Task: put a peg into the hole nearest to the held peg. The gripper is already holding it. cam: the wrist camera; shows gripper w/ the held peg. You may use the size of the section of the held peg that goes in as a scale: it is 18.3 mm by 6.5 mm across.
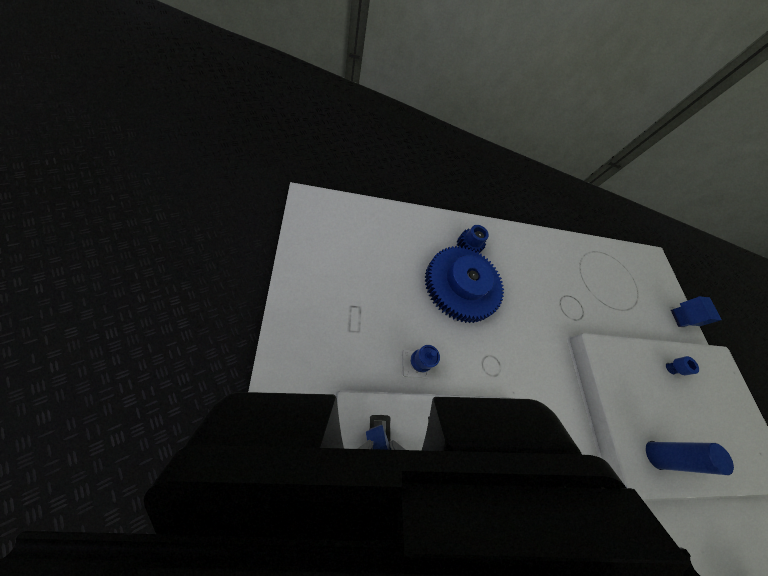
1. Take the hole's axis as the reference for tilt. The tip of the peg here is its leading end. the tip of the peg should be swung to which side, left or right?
left

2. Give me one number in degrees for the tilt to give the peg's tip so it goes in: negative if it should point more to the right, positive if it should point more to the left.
+13°

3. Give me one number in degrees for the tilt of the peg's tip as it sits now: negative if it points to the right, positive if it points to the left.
-13°

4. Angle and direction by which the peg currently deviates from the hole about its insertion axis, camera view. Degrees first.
23° counterclockwise

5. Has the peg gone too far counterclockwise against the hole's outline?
Yes

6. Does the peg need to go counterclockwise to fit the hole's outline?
No

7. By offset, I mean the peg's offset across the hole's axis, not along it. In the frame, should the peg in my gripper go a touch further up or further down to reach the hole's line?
up

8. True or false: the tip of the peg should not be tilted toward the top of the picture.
True
